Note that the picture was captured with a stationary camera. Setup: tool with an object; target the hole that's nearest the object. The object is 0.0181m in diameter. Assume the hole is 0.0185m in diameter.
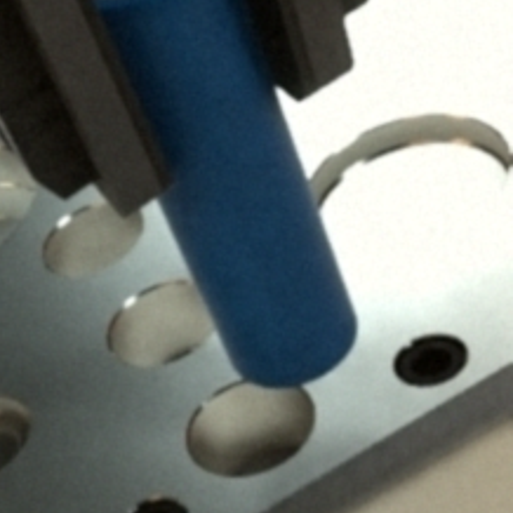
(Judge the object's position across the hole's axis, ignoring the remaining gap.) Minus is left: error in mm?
10 mm

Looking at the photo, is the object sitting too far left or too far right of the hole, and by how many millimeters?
Too far right, 10 mm

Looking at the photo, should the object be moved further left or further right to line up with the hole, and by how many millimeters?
Further left, 10 mm

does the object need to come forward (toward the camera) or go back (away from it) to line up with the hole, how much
forward, 1 mm

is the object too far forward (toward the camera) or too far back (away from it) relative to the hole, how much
too far back, 1 mm
